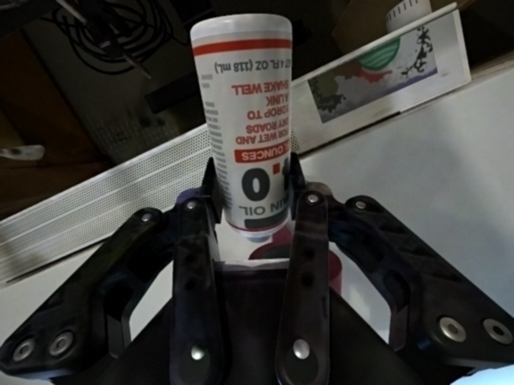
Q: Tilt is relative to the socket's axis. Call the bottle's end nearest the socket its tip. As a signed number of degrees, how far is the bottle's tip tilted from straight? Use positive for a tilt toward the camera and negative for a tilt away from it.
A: -20°

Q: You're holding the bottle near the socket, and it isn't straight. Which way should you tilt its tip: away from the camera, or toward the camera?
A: toward

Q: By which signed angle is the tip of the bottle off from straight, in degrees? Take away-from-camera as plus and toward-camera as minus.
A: +20°

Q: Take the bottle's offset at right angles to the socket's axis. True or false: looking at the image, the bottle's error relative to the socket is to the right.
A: False

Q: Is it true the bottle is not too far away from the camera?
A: Yes

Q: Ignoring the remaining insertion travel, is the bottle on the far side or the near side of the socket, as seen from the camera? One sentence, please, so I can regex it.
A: It is on the near side.
